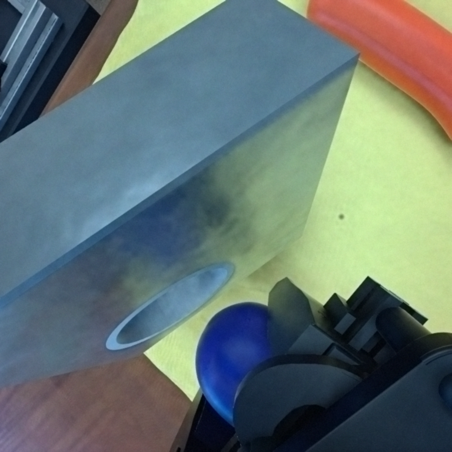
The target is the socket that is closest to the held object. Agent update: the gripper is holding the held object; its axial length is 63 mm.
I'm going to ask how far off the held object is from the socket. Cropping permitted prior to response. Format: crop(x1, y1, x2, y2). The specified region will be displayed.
crop(40, 190, 290, 440)
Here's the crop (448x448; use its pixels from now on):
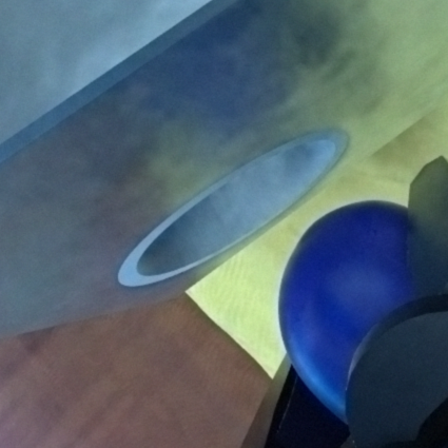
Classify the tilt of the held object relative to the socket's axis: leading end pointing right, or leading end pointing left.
left
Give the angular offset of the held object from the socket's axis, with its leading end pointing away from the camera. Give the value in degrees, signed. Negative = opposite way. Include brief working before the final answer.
If it were straight, the held object would be seen about 82° from end-on
It's seen about 102° from end-on
Its back end leans 102 - 82 = 20° away from the camera, so its leading end points towards the camera
So: -20
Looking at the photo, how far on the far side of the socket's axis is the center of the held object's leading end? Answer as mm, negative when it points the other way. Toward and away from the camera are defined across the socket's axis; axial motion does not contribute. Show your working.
Leading end at (300, 241), socket at (245, 208)
Gap along the axis ≈ 9.2 mm
Pushed straight in, it lands at (276, 201)
Its miss has a component of 11.2 px away from the camera
Scale that way ≈ 1.24 px/mm
Offset = 11.2 / 1.24 = 9.0 mm
So: 9.0
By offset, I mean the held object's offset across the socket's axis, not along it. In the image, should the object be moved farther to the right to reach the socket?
No
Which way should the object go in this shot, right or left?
It should go left.
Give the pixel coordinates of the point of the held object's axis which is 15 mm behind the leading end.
(359, 288)
